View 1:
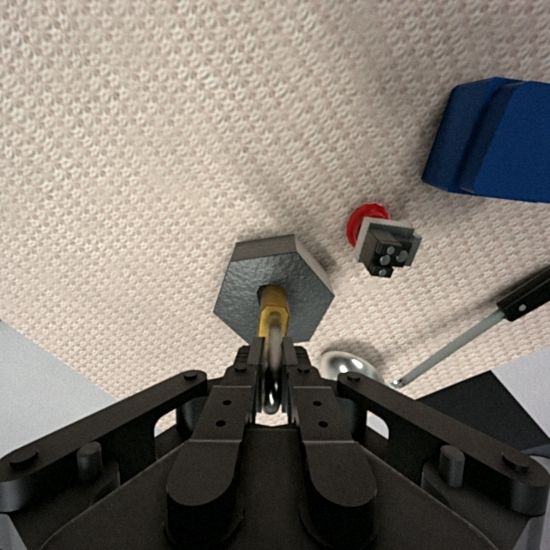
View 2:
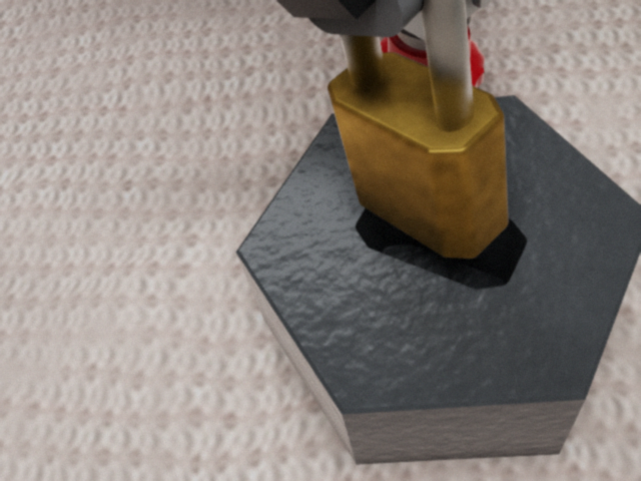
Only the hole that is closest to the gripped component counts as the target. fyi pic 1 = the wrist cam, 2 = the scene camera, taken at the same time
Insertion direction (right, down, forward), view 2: [0.13, 0.55, 0.83]
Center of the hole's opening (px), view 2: [439, 233]
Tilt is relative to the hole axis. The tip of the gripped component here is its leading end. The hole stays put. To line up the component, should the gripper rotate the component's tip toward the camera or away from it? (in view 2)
Rotate the tip 5° away from the camera.
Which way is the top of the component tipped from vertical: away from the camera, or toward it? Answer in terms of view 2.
away
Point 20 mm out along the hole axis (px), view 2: [440, 179]
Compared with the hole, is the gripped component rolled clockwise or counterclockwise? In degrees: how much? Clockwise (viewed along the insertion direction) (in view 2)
17 deg clockwise
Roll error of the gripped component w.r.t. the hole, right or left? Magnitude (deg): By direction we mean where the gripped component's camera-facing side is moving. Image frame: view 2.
17 deg left
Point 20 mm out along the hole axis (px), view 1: [272, 321]
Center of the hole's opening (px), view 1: [272, 305]
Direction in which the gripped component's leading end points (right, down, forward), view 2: [0.22, 0.62, 0.75]
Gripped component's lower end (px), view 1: [272, 307]
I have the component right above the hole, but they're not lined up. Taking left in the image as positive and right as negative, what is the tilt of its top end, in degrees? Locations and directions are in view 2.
6°
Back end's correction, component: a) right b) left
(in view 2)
a
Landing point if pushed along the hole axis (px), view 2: [428, 226]
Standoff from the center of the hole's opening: 8 mm
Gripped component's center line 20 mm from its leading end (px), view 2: [417, 140]
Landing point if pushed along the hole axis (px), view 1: [272, 301]
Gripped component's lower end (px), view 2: [428, 206]
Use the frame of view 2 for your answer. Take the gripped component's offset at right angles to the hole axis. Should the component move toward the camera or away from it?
toward
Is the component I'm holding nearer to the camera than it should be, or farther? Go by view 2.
It's farther than it should be.
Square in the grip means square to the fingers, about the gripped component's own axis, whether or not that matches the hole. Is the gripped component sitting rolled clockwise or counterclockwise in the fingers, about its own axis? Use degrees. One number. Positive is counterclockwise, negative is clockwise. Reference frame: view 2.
-7
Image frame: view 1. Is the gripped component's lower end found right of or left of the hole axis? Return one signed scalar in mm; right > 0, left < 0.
0
